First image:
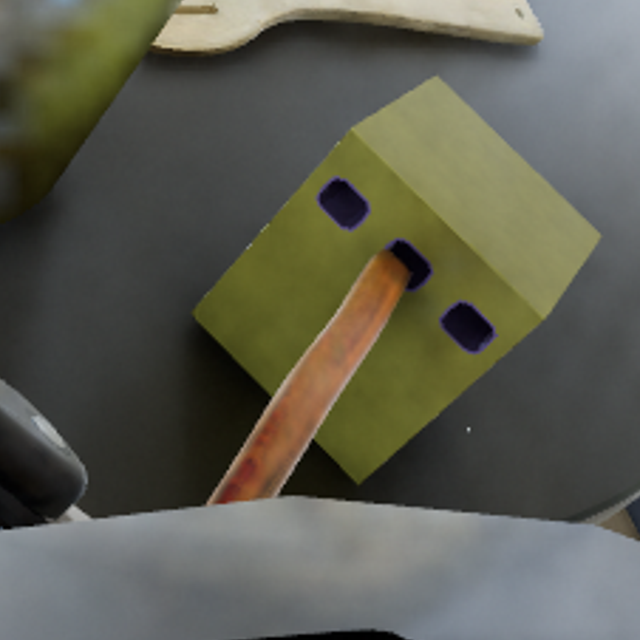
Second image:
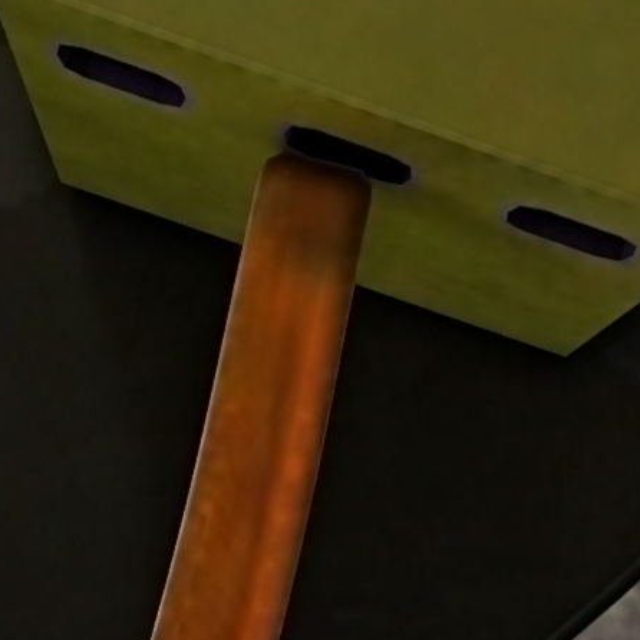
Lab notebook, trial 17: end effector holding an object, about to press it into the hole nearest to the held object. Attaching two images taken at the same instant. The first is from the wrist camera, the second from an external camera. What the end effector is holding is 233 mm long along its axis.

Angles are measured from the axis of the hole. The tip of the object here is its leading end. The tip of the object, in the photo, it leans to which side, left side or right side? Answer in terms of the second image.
left
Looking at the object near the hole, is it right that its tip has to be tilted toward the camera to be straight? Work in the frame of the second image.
Yes
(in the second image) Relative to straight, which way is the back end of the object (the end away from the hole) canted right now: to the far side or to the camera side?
Camera side
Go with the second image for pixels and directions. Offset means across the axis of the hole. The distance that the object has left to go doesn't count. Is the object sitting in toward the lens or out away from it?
out
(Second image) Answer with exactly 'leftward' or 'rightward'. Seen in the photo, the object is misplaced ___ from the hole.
leftward
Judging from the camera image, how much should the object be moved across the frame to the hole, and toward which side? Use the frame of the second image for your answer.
2 mm toward the right
